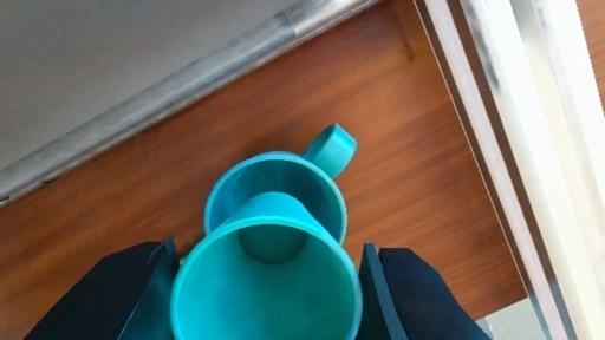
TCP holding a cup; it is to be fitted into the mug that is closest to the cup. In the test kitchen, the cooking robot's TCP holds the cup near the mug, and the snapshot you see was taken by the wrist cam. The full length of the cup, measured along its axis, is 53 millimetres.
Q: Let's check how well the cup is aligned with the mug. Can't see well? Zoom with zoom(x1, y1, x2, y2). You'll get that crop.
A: zoom(100, 60, 370, 330)
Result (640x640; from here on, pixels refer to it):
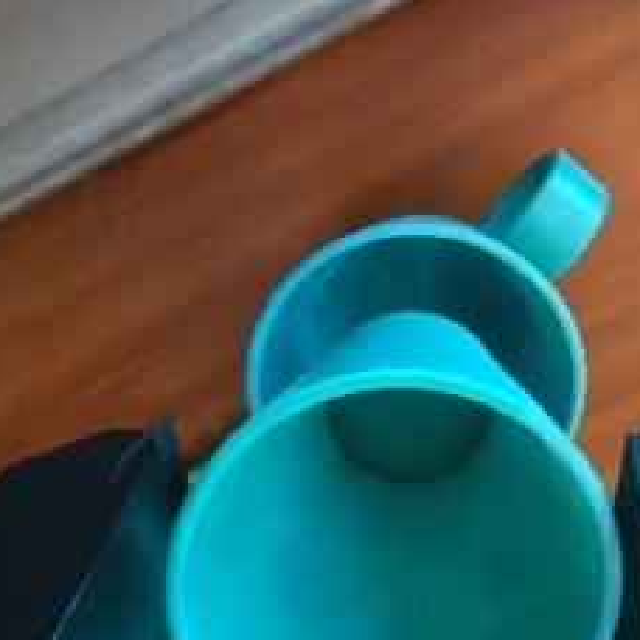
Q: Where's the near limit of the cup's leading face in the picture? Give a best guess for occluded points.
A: [417, 310]
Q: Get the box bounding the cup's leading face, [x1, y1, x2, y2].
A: [318, 310, 500, 484]
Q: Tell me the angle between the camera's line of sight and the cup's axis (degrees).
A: 19°
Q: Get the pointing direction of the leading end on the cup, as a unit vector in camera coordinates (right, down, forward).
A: [-0.08, -0.14, 0.99]
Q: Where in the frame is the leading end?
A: [410, 399]
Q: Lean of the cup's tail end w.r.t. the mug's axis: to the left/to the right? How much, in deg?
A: right, 1°
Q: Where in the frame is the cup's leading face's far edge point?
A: [404, 484]
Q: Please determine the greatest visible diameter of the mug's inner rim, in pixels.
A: 319 px
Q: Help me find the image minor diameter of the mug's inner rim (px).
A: 290 px
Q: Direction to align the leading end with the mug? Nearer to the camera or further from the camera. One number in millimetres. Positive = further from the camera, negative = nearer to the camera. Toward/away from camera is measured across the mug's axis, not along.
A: 0.5
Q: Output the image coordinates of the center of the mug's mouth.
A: [417, 389]
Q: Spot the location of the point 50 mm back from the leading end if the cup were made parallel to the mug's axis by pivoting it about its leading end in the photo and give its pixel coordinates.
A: [390, 627]
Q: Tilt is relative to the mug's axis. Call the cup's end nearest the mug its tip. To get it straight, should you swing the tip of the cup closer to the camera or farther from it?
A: closer
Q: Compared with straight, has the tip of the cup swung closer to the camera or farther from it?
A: farther
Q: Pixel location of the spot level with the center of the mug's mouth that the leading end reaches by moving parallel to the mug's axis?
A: [411, 387]
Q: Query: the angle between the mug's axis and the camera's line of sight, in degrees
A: 25°
